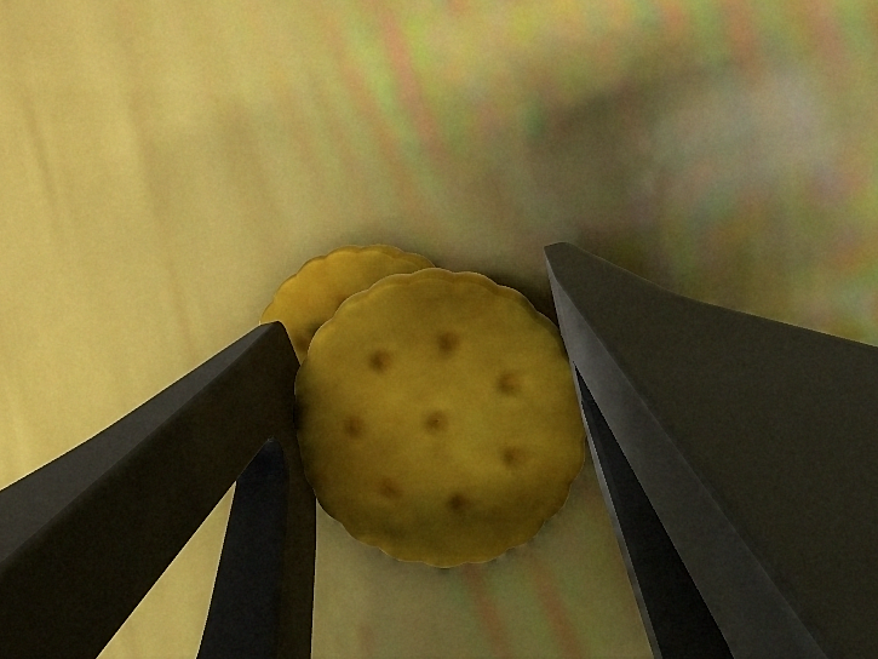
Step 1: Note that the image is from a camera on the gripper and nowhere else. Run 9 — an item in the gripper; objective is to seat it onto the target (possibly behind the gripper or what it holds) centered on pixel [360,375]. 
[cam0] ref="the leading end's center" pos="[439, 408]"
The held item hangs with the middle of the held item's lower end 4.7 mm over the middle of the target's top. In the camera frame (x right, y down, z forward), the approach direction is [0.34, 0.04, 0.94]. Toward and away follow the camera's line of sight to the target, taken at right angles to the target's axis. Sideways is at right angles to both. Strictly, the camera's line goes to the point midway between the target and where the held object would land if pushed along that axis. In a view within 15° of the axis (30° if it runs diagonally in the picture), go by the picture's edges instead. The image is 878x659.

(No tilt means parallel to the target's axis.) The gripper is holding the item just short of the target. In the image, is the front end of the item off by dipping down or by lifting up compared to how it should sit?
up

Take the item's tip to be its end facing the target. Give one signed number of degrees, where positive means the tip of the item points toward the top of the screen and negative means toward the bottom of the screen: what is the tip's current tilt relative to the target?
10.8

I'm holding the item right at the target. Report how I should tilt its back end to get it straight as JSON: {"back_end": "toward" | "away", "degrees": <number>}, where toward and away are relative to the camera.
{"back_end": "away", "degrees": 10.2}

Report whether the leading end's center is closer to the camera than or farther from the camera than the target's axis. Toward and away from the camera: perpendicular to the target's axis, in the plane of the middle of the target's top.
Closer

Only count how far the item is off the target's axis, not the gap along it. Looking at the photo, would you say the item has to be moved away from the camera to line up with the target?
Yes

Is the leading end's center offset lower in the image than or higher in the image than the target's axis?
Lower

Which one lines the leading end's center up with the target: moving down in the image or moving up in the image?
Up

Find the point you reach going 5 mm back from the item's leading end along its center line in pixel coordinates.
[437, 421]

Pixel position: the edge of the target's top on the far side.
[261, 432]

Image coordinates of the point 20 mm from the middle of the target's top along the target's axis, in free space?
[288, 407]

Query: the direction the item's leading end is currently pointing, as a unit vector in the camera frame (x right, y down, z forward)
[0.09, -0.03, 1.00]

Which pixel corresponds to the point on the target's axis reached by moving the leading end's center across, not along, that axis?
[345, 381]

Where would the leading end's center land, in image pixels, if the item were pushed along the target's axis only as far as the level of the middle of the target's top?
[450, 400]
